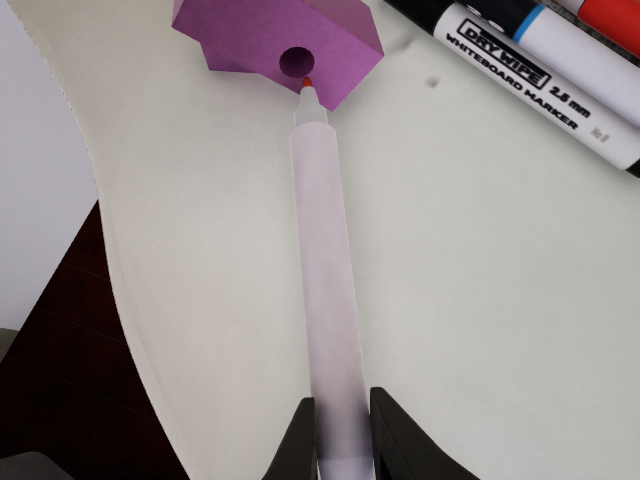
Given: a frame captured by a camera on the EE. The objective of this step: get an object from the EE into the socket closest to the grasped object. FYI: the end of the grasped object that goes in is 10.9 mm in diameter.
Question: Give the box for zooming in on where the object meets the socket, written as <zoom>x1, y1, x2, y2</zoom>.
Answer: <zoom>200, 10, 390, 200</zoom>
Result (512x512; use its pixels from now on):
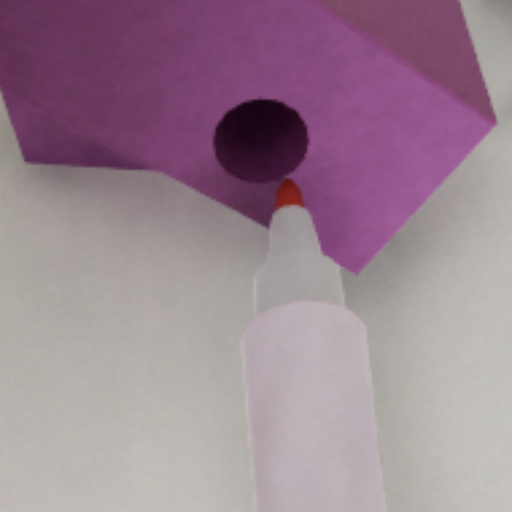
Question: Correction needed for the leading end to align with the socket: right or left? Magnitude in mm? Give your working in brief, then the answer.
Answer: Leading end at (287, 180), socket at (261, 142)
Gap along the axis ≈ 2.6 mm
Pushed straight in, it lands at (285, 167)
Its miss has a component of 20.2 px right
Scale that way ≈ 7.89 px/mm
Offset = 20.2 / 7.89 = 2.6 mm
Answer: left, 2.6 mm
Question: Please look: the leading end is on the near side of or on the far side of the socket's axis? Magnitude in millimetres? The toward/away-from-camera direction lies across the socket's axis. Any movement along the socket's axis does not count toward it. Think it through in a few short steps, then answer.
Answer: Leading end at (287, 180), socket at (261, 142)
Gap along the axis ≈ 2.6 mm
Pushed straight in, it lands at (285, 167)
Its miss has a component of 27.9 px to the far side
Scale that way ≈ 6.84 px/mm
Offset = 27.9 / 6.84 = 4.1 mm
Answer: far side, 4.1 mm
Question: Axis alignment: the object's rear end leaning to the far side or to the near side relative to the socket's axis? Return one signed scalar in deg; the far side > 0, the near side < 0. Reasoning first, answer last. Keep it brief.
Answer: If it were straight, the object would be seen about 38° from end-on
It's seen about 49° from end-on
Its rear end leans 49 - 38 = 11° to the far side, so its leading end points to the near side
Answer: 11
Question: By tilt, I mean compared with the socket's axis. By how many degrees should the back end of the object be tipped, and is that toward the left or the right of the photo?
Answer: 2°, toward the right.
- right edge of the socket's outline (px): (309, 135)
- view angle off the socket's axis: 36°
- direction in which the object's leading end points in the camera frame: [-0.09, -0.93, 0.34]
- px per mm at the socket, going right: 8.0
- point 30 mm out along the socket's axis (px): (284, 311)
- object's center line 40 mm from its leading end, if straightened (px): (323, 417)
